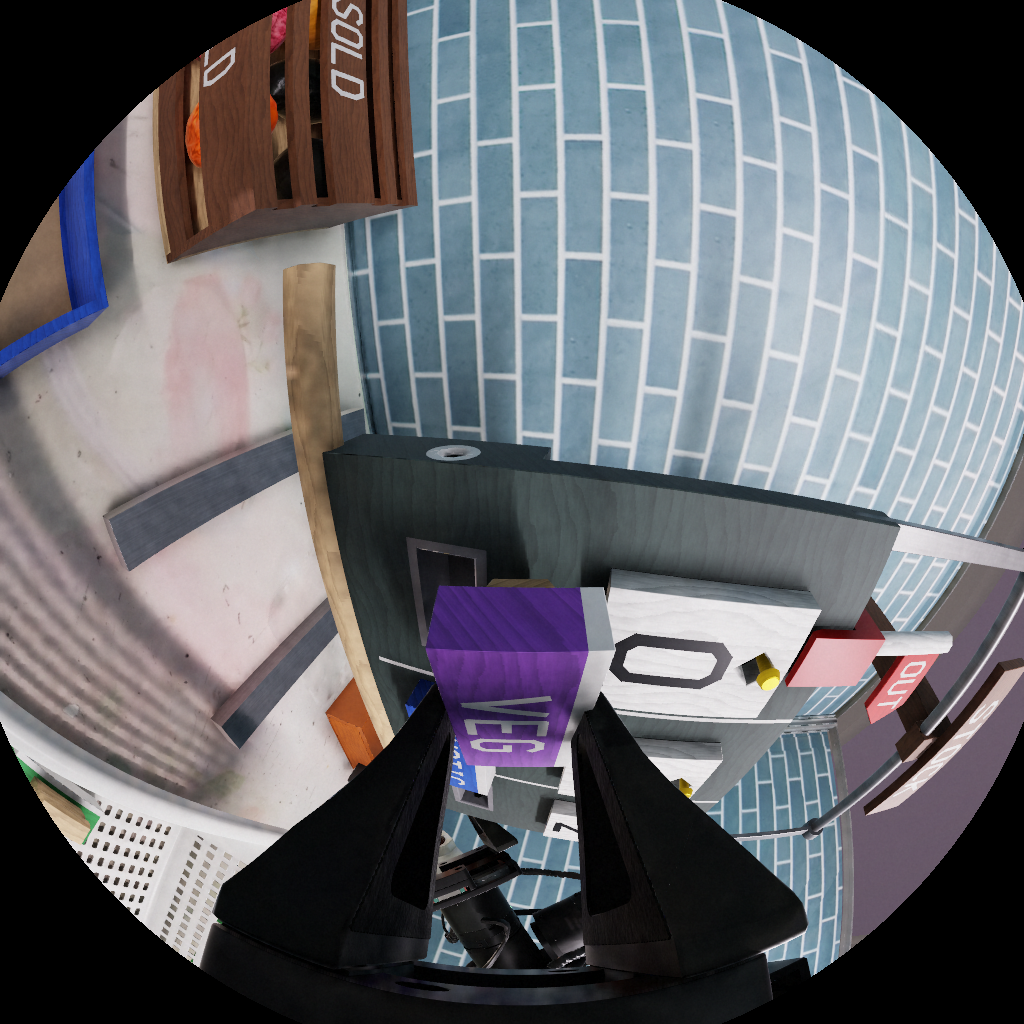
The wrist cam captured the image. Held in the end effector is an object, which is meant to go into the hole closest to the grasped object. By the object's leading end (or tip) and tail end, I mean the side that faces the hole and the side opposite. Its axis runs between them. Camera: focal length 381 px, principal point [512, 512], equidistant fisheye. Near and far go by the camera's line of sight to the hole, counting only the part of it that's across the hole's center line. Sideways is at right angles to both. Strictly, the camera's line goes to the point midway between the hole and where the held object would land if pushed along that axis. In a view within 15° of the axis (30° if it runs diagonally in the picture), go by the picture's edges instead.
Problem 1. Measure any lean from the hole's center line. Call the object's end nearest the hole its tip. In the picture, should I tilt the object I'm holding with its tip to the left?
No
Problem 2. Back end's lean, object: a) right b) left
a
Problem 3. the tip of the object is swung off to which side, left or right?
left
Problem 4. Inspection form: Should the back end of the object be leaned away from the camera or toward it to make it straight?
The back end should be leaned 5° toward the camera.
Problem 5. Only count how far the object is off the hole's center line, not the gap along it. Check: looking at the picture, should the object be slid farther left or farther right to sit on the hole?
Farther left
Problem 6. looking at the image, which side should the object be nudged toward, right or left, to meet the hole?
left
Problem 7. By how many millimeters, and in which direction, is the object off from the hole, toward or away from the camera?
16.1 mm toward the camera
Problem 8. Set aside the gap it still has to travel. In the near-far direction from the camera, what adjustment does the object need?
Move it farther from the camera.
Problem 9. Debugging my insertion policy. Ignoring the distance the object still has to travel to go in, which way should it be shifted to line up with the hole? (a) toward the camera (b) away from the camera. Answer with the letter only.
b
